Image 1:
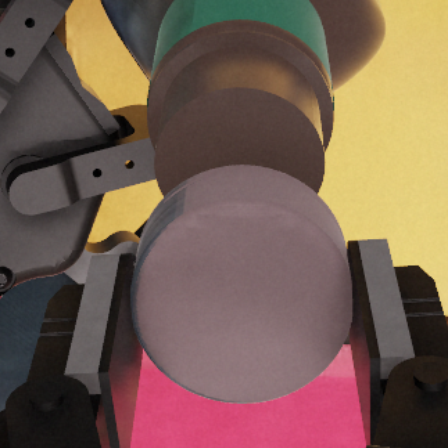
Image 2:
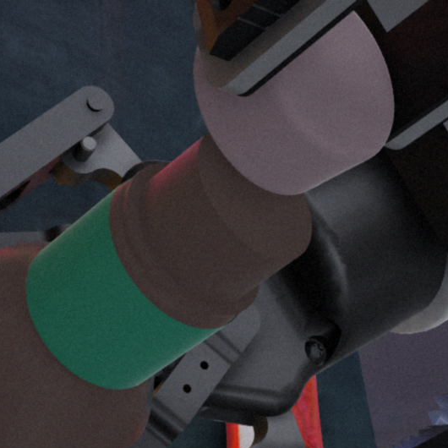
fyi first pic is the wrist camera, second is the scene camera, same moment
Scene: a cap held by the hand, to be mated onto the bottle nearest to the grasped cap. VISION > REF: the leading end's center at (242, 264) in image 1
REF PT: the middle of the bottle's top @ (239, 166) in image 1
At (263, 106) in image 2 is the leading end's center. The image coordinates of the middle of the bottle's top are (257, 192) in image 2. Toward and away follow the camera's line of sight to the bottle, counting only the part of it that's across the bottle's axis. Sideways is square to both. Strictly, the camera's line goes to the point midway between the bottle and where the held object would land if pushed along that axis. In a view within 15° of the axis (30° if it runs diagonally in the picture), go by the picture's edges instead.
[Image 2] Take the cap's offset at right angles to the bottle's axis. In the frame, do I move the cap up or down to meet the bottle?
down
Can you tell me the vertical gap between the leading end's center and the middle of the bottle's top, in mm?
6.9
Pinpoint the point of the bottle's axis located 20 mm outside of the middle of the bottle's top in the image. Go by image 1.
(239, 221)
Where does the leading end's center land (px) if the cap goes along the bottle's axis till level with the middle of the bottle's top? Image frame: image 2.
(241, 124)
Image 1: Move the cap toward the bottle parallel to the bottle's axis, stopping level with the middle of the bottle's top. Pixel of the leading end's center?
(241, 245)
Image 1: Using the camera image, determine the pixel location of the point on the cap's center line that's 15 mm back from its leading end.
(241, 296)
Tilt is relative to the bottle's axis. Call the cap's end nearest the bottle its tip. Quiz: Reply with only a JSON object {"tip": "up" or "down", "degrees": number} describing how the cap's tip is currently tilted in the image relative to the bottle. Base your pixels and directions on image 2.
{"tip": "up", "degrees": 8}
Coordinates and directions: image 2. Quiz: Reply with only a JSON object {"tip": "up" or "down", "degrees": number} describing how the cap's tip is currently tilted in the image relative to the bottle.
{"tip": "up", "degrees": 8}
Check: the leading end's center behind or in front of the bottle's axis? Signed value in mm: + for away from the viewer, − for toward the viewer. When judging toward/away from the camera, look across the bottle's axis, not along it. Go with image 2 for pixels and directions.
10.9
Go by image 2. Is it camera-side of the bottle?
No.
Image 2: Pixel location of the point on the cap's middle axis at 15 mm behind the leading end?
(314, 78)
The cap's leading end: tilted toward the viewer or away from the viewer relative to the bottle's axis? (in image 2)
away
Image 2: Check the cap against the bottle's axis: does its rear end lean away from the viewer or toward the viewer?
toward
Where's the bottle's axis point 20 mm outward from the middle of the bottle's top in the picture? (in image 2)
(324, 141)
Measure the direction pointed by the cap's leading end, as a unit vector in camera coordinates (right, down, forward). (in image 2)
[-0.70, 0.28, 0.66]
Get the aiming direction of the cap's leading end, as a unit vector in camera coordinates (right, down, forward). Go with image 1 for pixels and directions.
[0.02, -0.37, 0.93]
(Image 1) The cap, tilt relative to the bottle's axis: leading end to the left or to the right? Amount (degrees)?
0°
